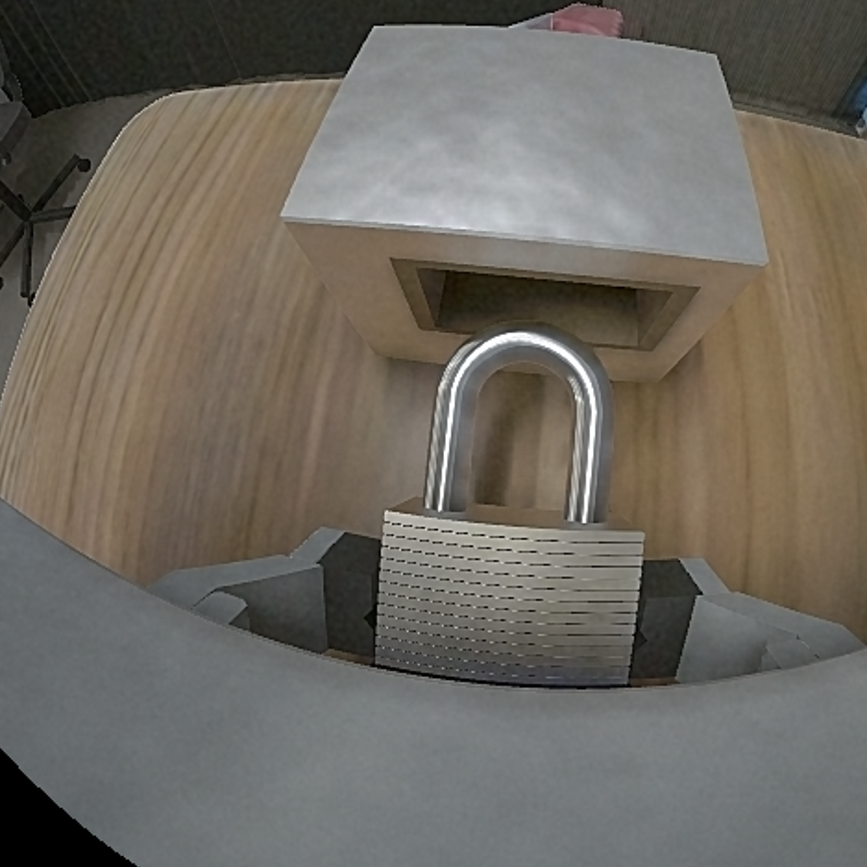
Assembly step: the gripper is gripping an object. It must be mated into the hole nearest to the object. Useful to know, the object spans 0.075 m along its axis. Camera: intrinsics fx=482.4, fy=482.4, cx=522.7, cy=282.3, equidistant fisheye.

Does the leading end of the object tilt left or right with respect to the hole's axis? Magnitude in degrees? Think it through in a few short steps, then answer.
Leading end at (531, 320)
50 mm back along its center line: (508, 586)
If it were straight, that would be at (503, 595)
The difference has a component of 3.6 px right
At about 5.85 px/mm, that's 3.6 / 5.85 = 0.6 mm
Its rear end leans asin(0.6 / 50) = 1° that way, so its leading end points left
Answer: 1° left

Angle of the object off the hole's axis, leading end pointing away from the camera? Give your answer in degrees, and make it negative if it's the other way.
-9

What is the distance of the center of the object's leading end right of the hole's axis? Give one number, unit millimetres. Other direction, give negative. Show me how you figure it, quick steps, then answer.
Leading end at (531, 320), hole at (540, 312)
Gap along the axis ≈ 1.8 mm
Pushed straight in, it lands at (532, 312)
Its miss has a component of 8.5 px left
Scale that way ≈ 5.26 px/mm
Offset = 8.5 / 5.26 = 1.6 mm
Answer: -1.6
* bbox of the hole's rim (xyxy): [414, 266, 673, 346]
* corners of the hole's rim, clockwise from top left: (414, 266), (673, 291), (637, 346), (435, 327)
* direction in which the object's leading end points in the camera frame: [0.08, -0.94, 0.33]
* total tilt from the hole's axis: 9°
